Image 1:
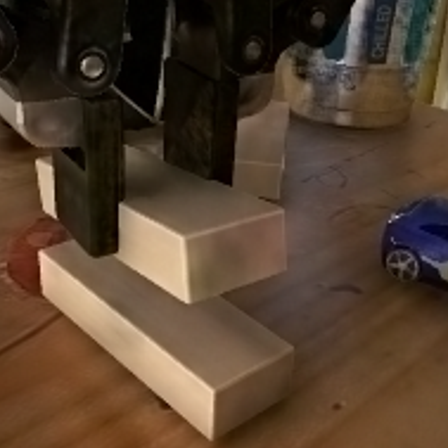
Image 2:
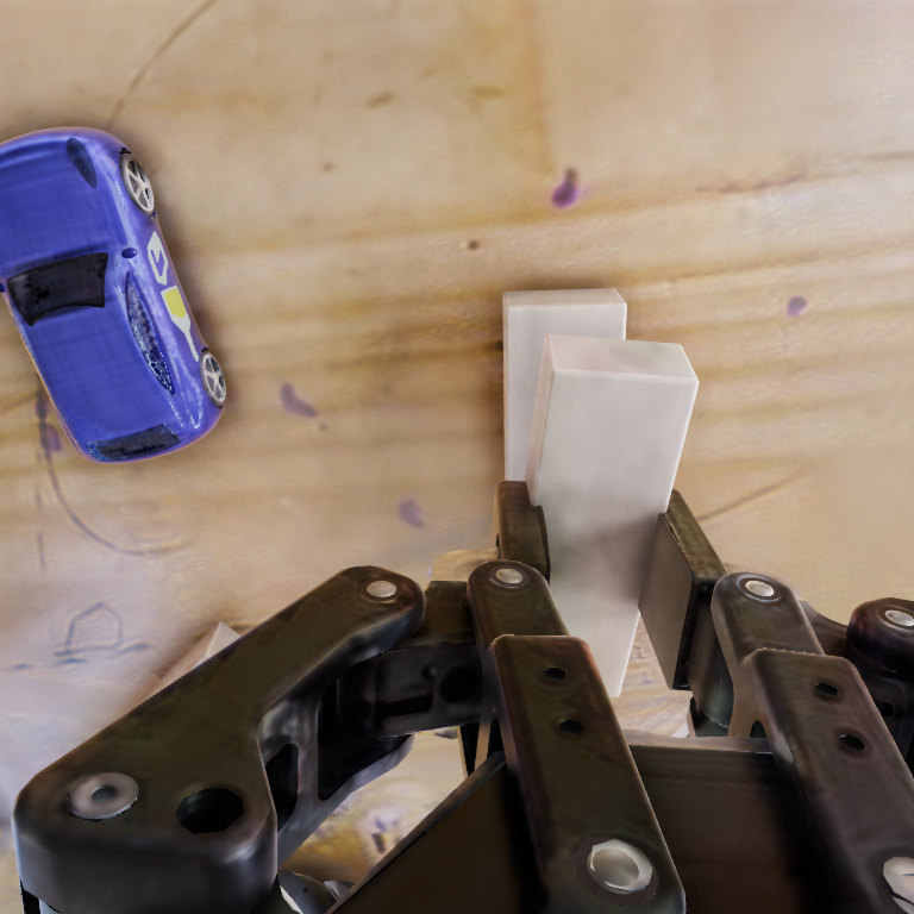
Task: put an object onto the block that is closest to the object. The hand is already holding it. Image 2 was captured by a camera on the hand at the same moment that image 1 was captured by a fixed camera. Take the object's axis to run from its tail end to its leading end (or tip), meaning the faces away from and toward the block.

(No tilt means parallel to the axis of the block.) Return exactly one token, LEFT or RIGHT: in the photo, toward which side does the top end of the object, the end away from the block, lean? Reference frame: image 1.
LEFT
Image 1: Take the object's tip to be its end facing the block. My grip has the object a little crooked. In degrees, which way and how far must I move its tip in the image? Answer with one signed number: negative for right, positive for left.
5°
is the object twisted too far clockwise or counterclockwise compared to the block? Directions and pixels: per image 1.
clockwise
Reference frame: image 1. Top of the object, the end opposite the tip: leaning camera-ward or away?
Away
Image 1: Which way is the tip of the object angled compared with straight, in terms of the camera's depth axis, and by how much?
Toward the camera, 8°
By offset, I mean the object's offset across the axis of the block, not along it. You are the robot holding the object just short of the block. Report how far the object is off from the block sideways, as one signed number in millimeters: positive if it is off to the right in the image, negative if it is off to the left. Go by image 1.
-1 mm
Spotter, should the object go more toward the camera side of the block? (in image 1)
No
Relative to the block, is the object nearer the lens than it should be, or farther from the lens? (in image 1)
Nearer
